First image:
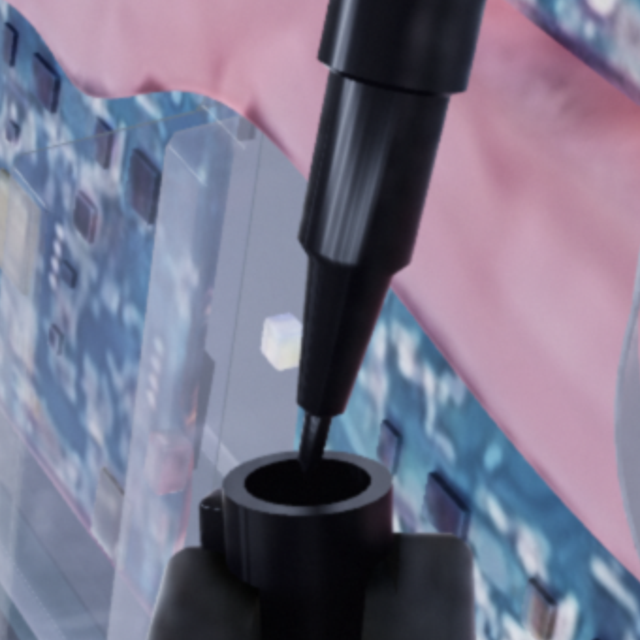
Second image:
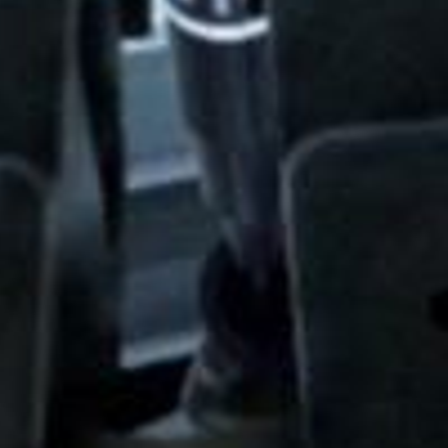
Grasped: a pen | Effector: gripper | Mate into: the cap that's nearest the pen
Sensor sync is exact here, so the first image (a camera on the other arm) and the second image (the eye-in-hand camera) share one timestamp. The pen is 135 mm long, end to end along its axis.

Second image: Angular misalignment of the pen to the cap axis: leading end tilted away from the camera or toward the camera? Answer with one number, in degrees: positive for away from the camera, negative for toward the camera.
-14
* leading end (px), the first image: [306, 472]
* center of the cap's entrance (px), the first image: [307, 482]
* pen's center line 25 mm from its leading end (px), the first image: [387, 96]
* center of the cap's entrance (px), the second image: [267, 291]
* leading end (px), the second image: [261, 288]
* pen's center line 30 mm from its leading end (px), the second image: [238, 63]
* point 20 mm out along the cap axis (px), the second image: [260, 207]
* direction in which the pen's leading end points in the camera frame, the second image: [0.06, 0.73, 0.68]
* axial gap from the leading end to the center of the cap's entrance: 0.0005 m
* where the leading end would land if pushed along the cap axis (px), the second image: [261, 290]
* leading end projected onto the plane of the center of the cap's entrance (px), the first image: [306, 480]
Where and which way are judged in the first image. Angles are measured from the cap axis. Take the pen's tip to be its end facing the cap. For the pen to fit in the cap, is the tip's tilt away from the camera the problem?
No
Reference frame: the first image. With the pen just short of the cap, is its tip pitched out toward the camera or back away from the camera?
Out toward the camera
